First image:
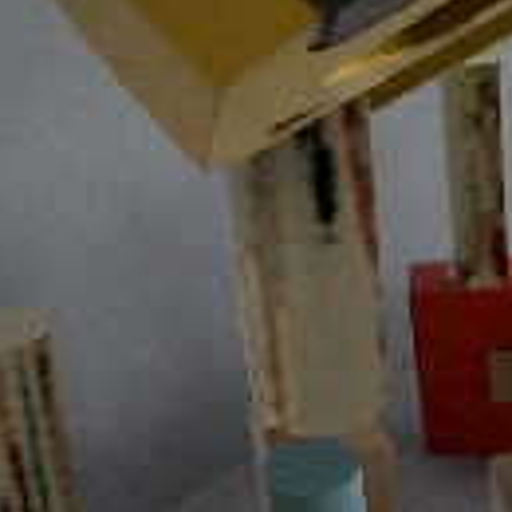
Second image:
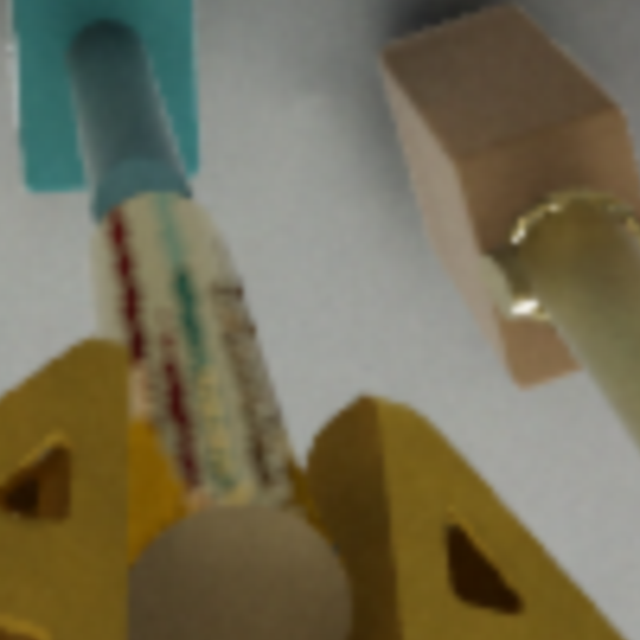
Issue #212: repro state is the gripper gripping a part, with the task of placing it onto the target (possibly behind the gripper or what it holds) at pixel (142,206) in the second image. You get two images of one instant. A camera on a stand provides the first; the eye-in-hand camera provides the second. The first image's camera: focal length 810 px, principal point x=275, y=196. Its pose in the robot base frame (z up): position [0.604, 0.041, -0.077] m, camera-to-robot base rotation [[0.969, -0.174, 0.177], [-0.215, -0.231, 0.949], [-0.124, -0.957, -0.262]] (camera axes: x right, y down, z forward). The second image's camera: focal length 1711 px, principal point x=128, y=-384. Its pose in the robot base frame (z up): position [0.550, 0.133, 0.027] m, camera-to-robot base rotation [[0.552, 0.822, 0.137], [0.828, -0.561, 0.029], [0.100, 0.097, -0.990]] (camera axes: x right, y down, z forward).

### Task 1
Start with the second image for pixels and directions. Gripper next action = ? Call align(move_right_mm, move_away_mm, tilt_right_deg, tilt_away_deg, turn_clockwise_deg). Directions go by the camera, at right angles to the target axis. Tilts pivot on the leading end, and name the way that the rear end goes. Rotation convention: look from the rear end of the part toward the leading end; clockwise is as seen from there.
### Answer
align(-0.1, -1.8, 1, -1, 0)
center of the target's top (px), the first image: x=310, y=465
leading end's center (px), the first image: x=321, y=398
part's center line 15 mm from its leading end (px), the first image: x=304, y=247
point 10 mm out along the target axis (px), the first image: x=298, y=370
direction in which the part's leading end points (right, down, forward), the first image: [0.11, 0.95, 0.28]
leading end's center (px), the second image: x=156, y=260
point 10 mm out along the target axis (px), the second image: x=155, y=257
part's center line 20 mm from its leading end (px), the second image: x=184, y=389
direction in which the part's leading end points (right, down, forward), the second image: [-0.09, -0.12, 0.99]
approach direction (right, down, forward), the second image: [-0.10, -0.10, 0.99]
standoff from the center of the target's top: 7.0 mm
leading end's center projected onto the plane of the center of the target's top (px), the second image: x=147, y=224
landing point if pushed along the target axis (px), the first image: x=329, y=464
